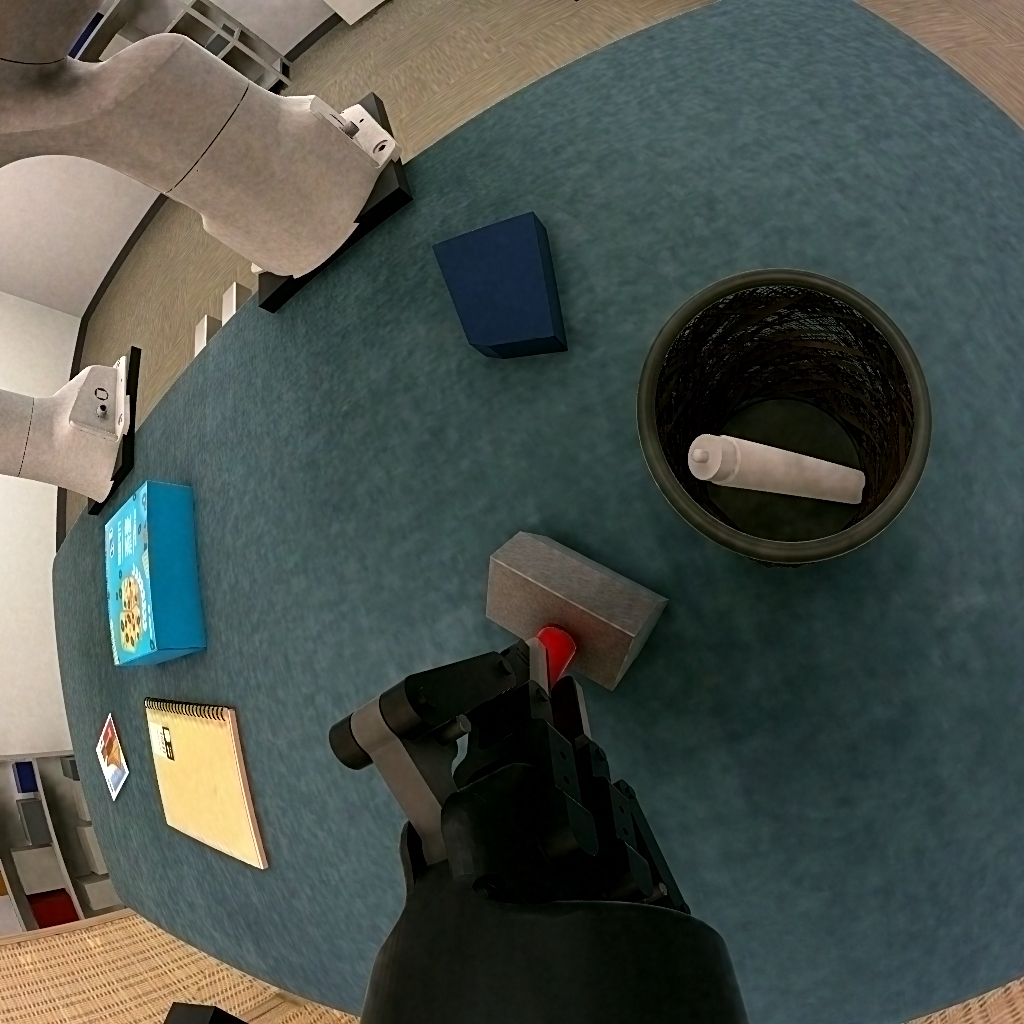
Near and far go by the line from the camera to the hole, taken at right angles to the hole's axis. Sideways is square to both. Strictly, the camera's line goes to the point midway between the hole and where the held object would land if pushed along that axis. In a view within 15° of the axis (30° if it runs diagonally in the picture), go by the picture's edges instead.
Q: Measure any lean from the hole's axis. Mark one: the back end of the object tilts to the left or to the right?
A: right

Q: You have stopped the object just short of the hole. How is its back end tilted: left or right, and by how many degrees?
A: Right, 6°

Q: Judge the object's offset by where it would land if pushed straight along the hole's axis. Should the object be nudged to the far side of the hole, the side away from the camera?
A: Yes
